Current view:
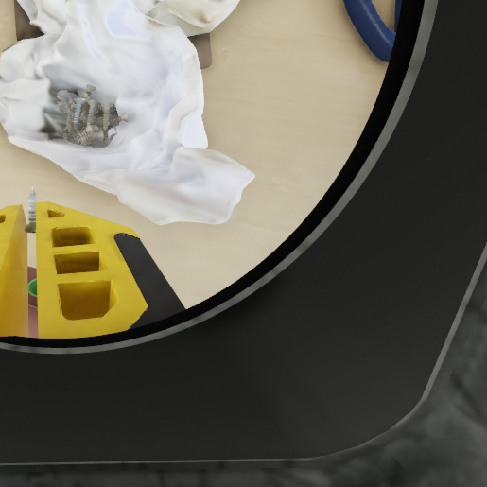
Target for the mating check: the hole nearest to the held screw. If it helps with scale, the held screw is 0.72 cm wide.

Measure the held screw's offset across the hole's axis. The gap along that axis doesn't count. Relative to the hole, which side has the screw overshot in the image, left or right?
Left
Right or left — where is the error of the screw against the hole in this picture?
Left
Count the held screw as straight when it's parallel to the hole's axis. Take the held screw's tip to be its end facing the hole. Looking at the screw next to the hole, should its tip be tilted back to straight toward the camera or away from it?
Its tip should be tilted back away from the camera.
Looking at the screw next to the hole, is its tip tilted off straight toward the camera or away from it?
Its tip is tilted off toward the camera.
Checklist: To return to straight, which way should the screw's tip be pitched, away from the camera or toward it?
The tip should be pitched 11° away from the camera.
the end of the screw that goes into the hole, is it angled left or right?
left
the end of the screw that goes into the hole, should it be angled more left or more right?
right
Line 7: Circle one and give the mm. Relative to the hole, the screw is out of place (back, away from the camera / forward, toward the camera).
Forward, toward the camera, 5.4 mm
